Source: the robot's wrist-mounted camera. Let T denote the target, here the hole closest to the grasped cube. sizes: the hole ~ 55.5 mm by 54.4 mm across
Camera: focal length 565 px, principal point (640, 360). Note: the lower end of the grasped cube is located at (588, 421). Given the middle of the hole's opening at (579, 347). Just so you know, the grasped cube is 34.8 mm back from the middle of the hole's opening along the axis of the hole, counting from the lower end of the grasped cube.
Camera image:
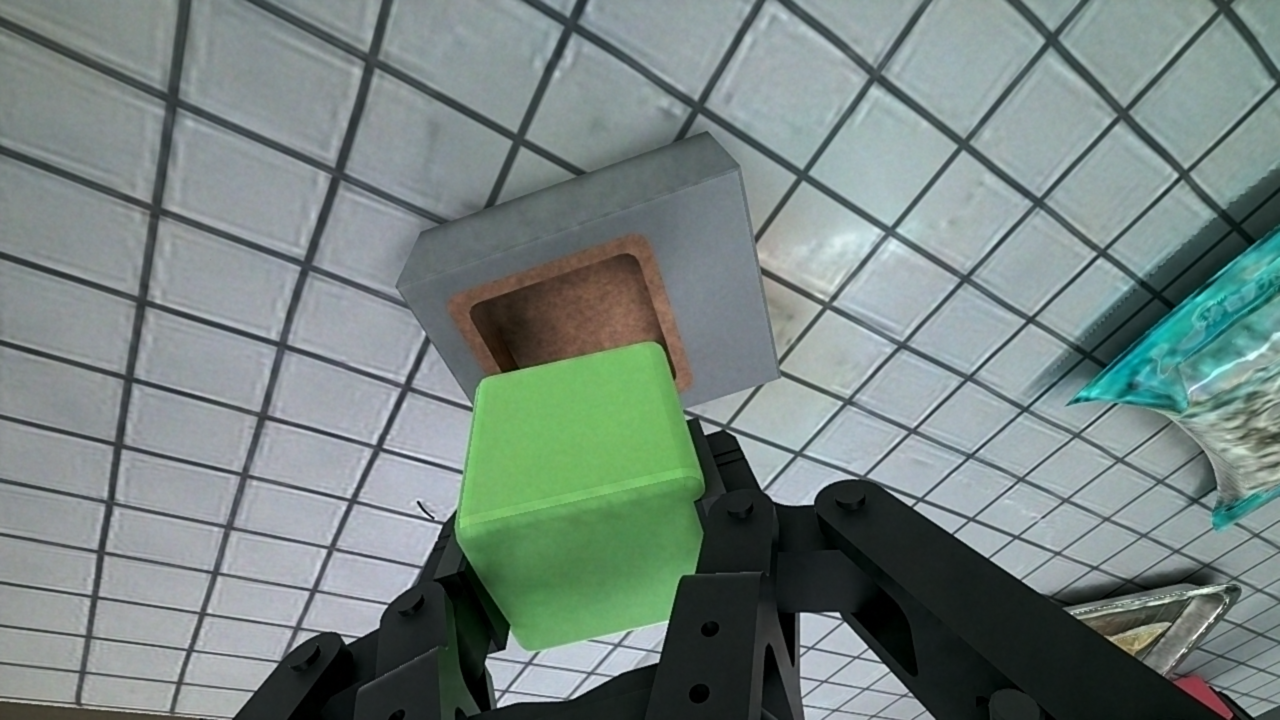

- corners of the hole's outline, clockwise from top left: (464, 307), (634, 249), (679, 381), (534, 428)
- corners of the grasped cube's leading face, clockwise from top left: (477, 376), (658, 336), (680, 460), (528, 494)
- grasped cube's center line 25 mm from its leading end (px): (594, 487)
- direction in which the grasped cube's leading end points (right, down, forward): [-0.14, -0.57, 0.81]
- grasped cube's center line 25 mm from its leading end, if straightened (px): (593, 488)
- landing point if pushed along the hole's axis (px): (582, 353)
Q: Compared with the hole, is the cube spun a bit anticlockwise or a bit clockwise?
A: clockwise
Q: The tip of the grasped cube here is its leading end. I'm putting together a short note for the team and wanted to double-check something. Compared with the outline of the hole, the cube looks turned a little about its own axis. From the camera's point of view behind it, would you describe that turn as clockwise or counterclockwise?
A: Clockwise
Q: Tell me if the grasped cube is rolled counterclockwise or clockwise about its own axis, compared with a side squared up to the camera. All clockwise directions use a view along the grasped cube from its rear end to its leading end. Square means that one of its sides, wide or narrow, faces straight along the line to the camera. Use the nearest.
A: counterclockwise
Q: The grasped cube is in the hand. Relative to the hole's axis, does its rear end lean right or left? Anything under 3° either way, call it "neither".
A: neither
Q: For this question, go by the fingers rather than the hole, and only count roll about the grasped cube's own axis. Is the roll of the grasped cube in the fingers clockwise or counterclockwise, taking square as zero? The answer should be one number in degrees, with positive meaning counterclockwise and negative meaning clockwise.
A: -6
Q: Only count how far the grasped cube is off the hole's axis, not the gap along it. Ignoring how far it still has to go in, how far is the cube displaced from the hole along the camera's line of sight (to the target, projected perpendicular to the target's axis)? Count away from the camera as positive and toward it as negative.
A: +2.5 mm
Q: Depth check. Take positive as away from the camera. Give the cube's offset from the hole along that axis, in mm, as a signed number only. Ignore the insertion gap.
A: +2.5
